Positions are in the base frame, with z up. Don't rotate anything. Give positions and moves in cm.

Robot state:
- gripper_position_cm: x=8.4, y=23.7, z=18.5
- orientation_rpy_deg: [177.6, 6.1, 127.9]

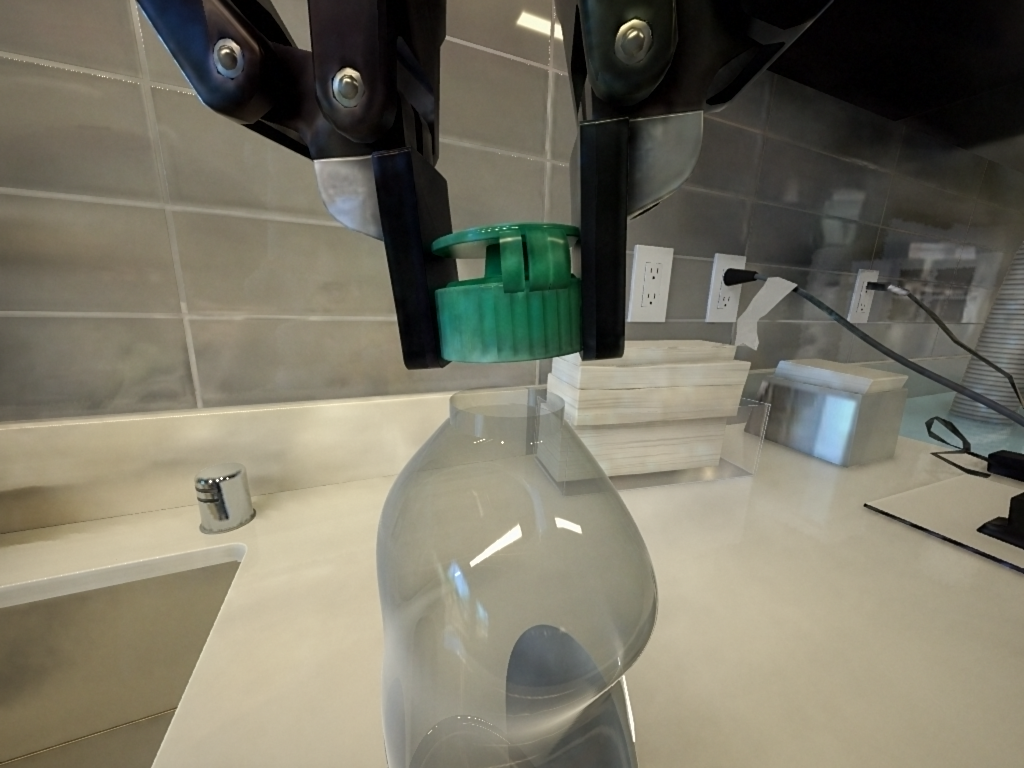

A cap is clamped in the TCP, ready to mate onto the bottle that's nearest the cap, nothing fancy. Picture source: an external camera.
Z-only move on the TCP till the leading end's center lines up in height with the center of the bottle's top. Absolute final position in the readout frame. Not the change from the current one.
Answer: x=8.4, y=23.7, z=17.1
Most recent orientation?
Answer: [177.6, 6.1, 127.9]
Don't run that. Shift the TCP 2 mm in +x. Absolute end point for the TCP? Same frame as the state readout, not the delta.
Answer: x=8.6, y=23.7, z=18.5
